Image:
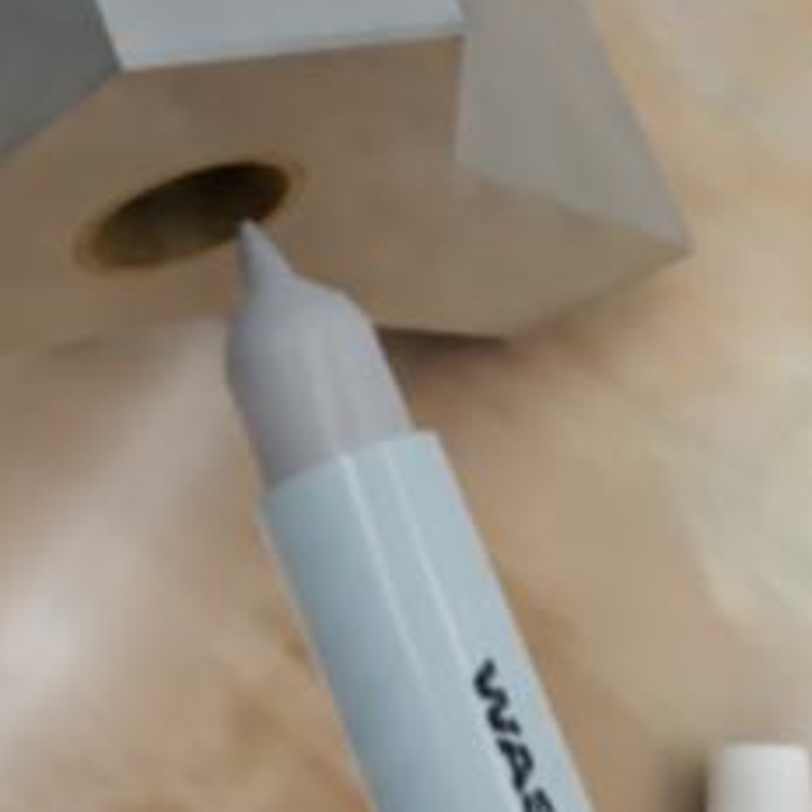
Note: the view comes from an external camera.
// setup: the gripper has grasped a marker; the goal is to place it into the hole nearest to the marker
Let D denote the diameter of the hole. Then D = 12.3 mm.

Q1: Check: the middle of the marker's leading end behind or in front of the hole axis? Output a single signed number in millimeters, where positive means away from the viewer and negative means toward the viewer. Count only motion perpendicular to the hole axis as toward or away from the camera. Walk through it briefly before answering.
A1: Leading end at x=245, y=223, hole at x=190, y=218
Gap along the axis ≈ 3.0 mm
Pushed straight in, it lands at x=226, y=175
Its miss has a component of 26.2 px toward the viewer
Scale that way ≈ 6.76 px/mm
Offset = 26.2 / 6.76 = 3.9 mm
Answer: -3.9
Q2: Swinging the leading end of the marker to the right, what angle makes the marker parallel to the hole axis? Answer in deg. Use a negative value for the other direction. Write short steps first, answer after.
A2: Leading end at x=245, y=223
30 mm back along its center line: x=450, y=740
If it were straight, that would be at x=446, y=743
The difference has a component of 5.0 px to the right
At about 19.44 px/mm, that's 5.0 / 19.44 = 0.3 mm
Its back end leans asin(0.3 / 30) = 1° that way, so its leading end points to the left
Answer: +1
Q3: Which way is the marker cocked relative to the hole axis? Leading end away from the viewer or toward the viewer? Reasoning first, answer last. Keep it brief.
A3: If it were straight, the marker would be seen about 69° from end-on
It's seen about 71° from end-on
Its back end leans 71 - 69 = 2° away from the viewer, so its leading end points toward the viewer
Answer: Toward
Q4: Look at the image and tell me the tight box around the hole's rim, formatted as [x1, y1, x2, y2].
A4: [89, 162, 288, 268]
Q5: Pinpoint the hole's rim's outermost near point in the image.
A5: x=173, y=178
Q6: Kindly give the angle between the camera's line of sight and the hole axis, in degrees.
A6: 68°
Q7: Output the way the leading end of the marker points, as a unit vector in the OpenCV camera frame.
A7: [-0.36, -0.92, 0.15]
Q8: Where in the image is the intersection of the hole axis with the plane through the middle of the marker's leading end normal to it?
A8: x=207, y=263
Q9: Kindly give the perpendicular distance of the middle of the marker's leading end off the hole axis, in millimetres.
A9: 4.8 mm
